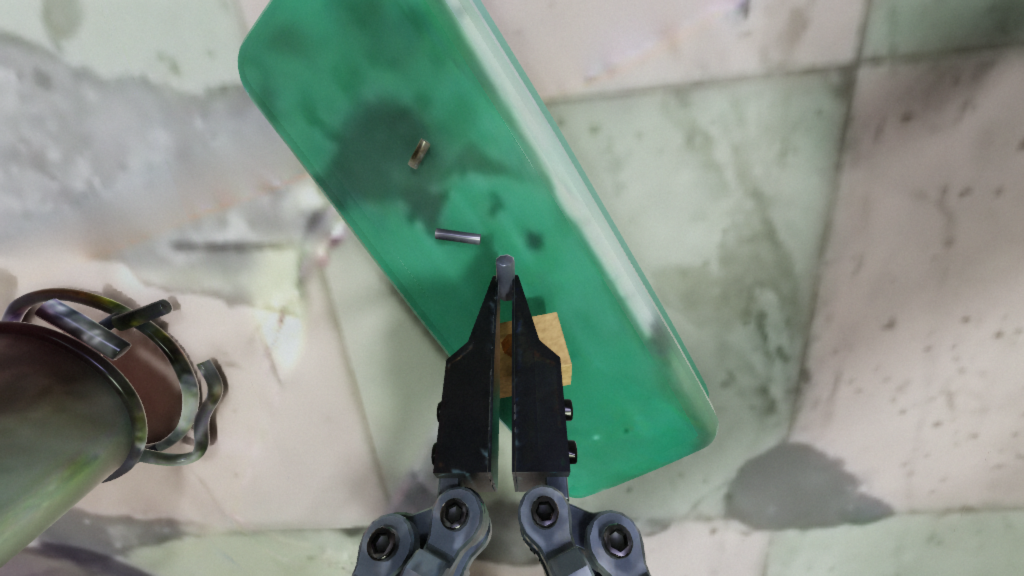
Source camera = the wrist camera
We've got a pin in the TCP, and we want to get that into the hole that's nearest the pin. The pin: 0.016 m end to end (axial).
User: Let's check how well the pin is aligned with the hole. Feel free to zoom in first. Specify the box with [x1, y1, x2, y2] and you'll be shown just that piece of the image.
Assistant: [440, 250, 580, 390]
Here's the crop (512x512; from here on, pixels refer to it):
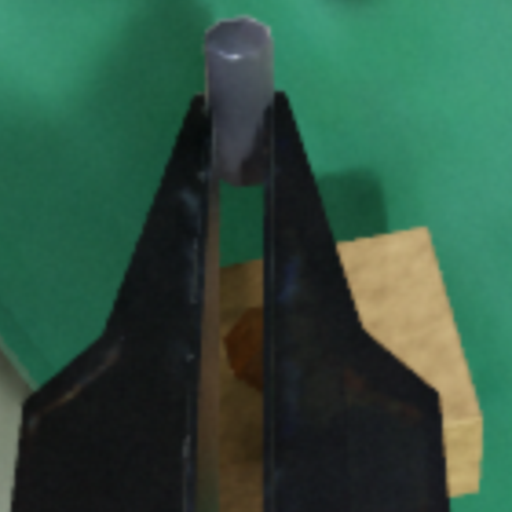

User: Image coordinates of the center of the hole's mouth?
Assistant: (277, 346)

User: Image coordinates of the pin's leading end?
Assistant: (244, 165)

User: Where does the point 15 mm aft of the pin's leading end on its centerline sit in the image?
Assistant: (237, 42)

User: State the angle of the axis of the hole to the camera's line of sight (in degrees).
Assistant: 29°

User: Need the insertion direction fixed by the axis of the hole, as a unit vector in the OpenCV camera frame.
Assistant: [0.10, 0.60, 0.79]

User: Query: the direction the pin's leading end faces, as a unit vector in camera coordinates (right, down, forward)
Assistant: [0.02, 0.68, 0.73]

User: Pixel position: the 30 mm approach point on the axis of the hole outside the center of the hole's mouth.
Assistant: (246, 181)

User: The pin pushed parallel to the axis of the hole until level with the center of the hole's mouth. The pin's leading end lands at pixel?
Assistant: (273, 324)

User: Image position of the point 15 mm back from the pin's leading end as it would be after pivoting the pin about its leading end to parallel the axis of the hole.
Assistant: (223, 56)

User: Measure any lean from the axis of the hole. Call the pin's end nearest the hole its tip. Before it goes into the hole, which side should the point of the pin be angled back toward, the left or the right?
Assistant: It should be angled back toward the right.

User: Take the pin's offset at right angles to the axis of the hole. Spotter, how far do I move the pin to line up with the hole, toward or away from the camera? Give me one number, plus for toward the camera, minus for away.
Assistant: +2.7 mm

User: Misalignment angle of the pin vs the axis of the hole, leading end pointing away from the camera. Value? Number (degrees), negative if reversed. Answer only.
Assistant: -5
